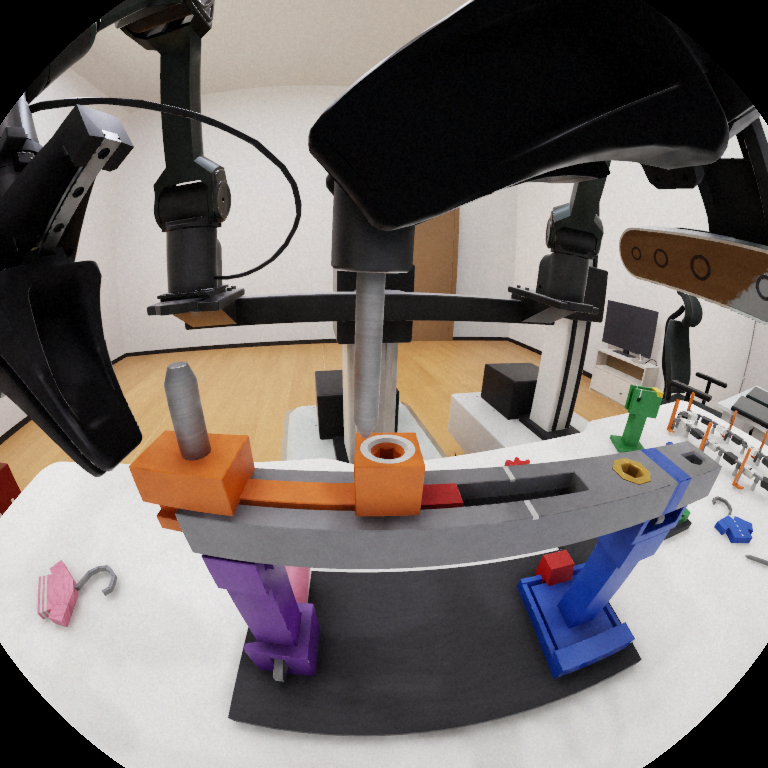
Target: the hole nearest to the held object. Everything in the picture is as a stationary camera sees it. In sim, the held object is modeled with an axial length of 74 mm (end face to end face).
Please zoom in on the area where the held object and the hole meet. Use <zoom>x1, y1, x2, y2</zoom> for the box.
<zoom>260, 310, 500, 550</zoom>
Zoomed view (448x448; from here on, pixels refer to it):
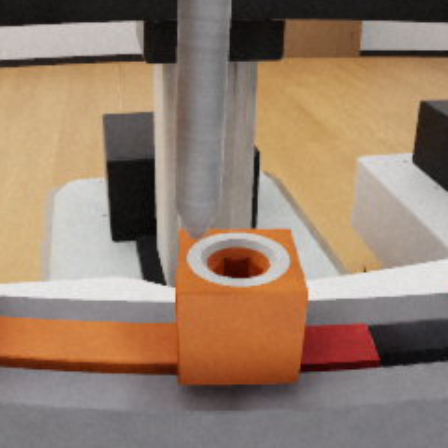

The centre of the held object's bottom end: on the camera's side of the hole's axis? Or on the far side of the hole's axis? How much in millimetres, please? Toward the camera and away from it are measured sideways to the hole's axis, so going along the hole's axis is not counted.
Camera's side, 5 mm

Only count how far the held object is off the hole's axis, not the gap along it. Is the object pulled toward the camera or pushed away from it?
pulled

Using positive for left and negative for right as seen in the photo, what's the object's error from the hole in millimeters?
+6 mm

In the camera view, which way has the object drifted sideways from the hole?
To the left

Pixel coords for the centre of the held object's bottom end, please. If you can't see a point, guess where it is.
(196, 236)

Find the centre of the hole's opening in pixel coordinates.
(238, 257)

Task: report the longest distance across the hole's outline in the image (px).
68 px

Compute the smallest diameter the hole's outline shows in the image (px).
36 px

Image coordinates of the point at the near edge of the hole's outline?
(239, 276)

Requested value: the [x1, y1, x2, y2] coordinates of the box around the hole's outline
[204, 240, 272, 276]

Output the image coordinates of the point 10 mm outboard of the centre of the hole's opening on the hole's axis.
(240, 196)

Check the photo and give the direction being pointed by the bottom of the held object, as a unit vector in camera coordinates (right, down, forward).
[-0.05, 0.91, 0.40]

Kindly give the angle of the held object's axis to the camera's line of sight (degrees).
57°

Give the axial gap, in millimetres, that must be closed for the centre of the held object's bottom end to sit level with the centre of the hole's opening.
6 mm

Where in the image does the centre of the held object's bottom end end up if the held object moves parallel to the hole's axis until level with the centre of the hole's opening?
(196, 275)

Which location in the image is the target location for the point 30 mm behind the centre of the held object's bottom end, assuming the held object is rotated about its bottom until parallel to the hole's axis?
(198, 10)

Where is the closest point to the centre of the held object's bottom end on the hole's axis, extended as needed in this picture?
(240, 219)
